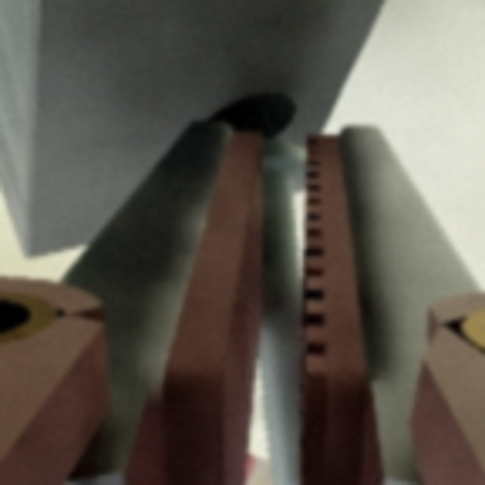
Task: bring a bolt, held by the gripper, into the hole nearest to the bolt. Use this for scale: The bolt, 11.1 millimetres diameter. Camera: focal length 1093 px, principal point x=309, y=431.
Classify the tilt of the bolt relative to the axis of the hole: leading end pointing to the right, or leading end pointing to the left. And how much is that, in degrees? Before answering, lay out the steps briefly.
Leading end at x=261, y=150
30 mm back along its center line: x=292, y=421
If it were straight, that would be at x=365, y=403
The difference has a component of 73.9 px to the left
At about 9.8 px/mm, that's 73.9 / 9.8 = 7.5 mm
Its rear end leans asin(7.5 / 30) = 14° that way, so its leading end points to the right
Answer: right, 14°
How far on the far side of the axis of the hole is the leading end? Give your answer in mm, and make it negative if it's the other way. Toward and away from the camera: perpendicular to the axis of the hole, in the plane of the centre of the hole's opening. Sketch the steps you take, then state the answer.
Leading end at x=261, y=150, hole at x=245, y=125
Gap along the axis ≈ 4.6 mm
Pushed straight in, it lands at x=246, y=114
Its miss has a component of 10.2 px nearer to the camera
Scale that way ≈ 4.36 px/mm
Offset = 10.2 / 4.36 = 2.3 mm
Answer: -2.3
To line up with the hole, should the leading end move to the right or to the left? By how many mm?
left, 0.5 mm
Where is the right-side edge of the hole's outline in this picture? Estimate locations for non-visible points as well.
x=296, y=104
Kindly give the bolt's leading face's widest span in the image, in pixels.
92 px
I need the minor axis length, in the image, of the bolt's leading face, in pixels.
42 px
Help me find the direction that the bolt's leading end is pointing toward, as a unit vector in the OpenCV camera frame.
[-0.12, -0.97, 0.20]
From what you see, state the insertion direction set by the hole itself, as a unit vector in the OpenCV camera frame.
[-0.36, -0.91, 0.20]
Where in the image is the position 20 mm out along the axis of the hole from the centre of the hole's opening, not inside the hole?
x=311, y=286
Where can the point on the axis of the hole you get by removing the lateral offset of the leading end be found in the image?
x=260, y=161
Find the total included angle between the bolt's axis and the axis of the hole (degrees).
15°
